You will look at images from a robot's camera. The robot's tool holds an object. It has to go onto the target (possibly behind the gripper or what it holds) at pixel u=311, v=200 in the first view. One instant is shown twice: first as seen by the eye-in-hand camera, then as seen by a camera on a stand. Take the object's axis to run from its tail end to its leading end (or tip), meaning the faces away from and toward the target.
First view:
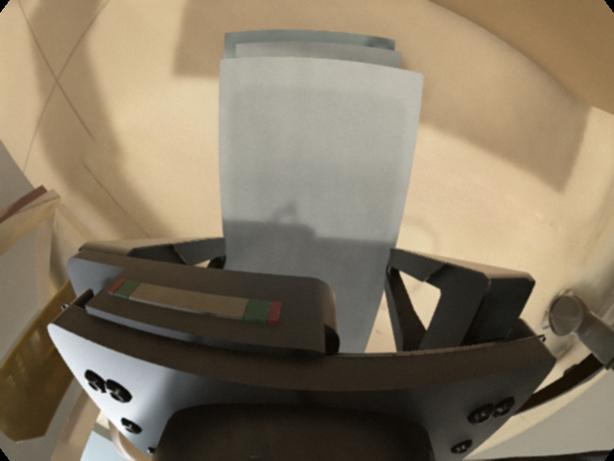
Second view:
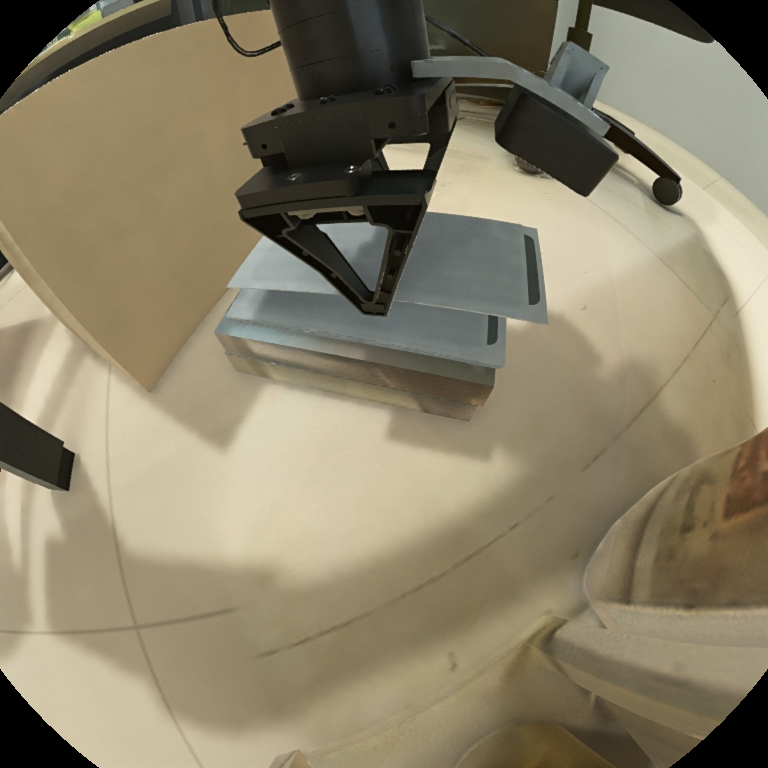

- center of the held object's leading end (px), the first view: (307, 254)
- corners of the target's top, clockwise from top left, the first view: (234, 43), (403, 51), (361, 309), (251, 303)
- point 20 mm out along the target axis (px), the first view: (310, 216)
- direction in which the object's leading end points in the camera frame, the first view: [0.05, -0.43, 0.90]
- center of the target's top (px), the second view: (366, 283)
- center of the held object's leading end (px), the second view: (387, 247)
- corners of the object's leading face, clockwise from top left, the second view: (284, 210), (536, 229), (548, 325), (226, 287)
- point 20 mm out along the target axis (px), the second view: (364, 260)
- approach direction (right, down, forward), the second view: [0.01, 0.49, 0.87]
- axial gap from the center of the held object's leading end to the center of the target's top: 3.25 cm
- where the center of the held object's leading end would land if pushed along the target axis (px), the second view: (387, 287)
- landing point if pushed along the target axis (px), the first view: (309, 222)
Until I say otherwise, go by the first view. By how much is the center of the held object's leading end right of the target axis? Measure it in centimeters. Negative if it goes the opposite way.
-0.02
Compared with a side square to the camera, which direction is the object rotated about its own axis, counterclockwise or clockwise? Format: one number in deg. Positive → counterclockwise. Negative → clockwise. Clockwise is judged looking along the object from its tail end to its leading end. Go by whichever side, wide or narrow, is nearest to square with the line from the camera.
1
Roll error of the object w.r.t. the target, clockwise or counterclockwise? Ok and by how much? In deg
clockwise, 1°
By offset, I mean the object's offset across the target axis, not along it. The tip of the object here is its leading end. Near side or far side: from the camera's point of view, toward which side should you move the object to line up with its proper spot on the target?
Near side
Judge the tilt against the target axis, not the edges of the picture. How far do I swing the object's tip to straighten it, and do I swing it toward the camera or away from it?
5°, toward the camera
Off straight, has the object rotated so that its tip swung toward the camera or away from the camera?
Away from the camera
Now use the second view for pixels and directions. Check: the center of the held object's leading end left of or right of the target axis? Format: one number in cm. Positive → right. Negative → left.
1.36
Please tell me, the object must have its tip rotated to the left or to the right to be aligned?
To the left.
